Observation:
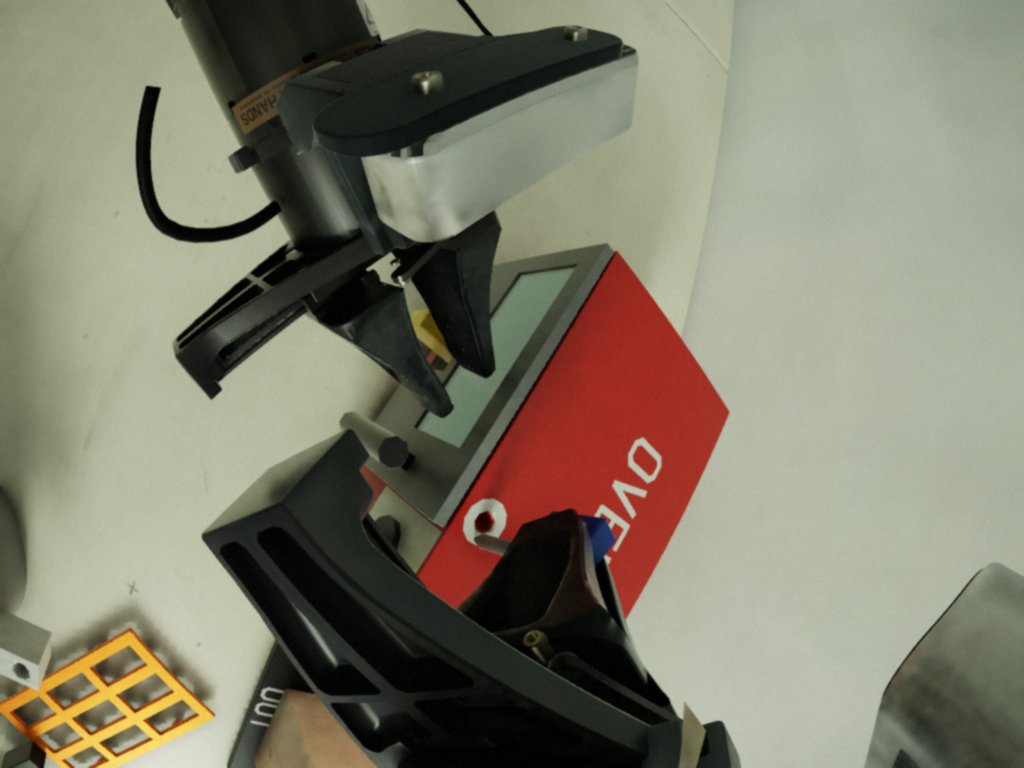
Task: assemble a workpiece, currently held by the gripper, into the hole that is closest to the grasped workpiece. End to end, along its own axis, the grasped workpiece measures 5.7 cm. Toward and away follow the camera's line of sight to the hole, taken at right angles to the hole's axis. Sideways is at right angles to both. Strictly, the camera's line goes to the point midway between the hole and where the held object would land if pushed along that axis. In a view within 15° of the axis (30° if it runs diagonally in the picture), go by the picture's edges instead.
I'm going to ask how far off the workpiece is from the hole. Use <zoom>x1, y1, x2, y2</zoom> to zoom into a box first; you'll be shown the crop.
<zoom>420, 480, 520, 580</zoom>
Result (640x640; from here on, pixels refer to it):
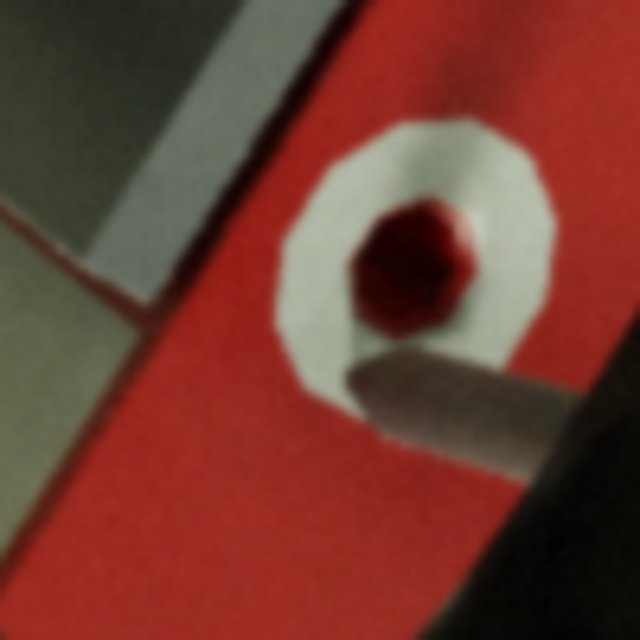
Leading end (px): [356, 378]
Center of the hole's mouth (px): [418, 271]
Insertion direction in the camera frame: [-0.56, -0.10, 0.82]
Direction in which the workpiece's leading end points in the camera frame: [-0.63, 0.09, 0.78]
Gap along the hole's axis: 1.0 mm
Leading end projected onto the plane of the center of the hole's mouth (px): [348, 372]
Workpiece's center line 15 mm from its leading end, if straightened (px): [485, 470]
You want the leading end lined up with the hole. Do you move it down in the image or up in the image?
Up
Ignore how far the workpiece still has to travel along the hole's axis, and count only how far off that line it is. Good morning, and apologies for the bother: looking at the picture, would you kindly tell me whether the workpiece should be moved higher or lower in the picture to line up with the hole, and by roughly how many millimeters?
Higher, by 7.8 mm
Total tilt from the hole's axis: 12°
